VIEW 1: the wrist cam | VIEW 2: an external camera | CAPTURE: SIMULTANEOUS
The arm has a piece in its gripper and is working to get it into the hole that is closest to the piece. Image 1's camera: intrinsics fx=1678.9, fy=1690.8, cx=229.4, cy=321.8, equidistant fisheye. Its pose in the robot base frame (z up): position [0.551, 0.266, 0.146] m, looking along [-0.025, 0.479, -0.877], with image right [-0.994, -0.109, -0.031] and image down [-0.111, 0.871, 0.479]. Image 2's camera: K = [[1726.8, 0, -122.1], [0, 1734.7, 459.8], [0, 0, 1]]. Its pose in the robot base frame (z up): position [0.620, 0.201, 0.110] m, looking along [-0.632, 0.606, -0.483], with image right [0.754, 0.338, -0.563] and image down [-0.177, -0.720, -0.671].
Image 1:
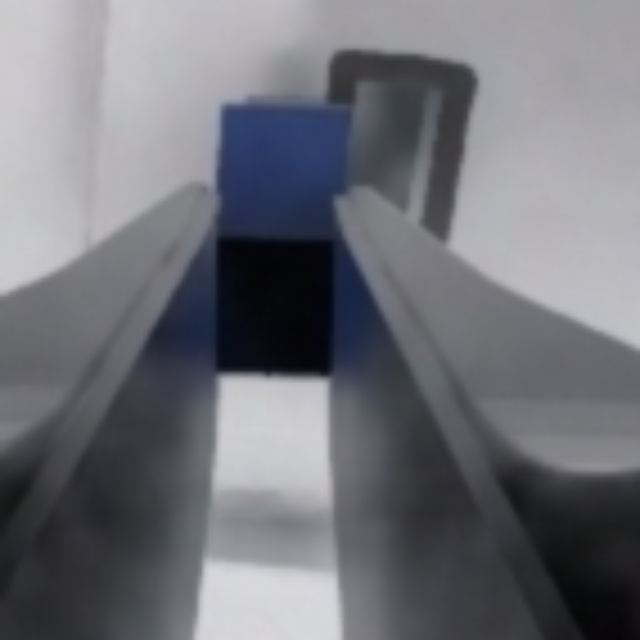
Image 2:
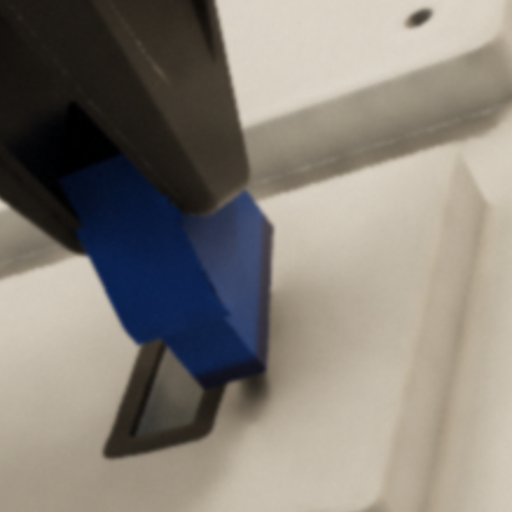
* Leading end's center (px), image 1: (283, 206)
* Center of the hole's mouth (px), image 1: (384, 191)
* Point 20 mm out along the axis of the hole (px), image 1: (398, 302)
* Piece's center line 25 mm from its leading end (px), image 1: (279, 302)
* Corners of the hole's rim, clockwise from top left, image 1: (356, 78), (446, 90), (410, 297), (325, 287)
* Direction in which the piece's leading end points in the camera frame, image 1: [0.04, -0.32, 0.95]
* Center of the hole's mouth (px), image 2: (182, 362)
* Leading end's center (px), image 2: (239, 306)
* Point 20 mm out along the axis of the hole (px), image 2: (81, 213)
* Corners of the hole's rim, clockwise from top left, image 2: (173, 305), (236, 288), (193, 423), (126, 438)
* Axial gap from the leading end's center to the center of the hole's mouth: 4.5 mm
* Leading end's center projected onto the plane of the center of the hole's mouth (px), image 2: (260, 339)
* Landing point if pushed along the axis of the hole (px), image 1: (283, 184)

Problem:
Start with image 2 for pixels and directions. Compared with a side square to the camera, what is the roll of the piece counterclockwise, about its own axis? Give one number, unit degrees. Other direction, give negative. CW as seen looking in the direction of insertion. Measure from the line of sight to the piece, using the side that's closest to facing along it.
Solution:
-29

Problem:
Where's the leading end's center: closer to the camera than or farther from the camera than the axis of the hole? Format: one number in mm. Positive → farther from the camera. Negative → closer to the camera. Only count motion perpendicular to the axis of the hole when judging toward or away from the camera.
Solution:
-4.3

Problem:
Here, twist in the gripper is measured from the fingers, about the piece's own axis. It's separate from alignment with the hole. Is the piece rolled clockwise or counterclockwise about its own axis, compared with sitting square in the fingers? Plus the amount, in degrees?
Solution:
0°

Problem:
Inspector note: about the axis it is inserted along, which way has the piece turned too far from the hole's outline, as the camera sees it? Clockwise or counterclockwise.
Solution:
counterclockwise

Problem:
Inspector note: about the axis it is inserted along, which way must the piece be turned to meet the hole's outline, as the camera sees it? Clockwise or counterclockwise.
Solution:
clockwise

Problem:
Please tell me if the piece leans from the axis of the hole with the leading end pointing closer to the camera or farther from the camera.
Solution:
Farther

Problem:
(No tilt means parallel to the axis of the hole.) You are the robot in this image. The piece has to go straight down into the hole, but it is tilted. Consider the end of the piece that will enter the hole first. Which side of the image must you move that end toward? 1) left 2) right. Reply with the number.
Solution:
1

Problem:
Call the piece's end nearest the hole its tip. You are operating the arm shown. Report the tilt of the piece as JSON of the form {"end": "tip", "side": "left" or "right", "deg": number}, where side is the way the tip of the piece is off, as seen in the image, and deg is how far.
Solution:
{"end": "tip", "side": "right", "deg": 4}
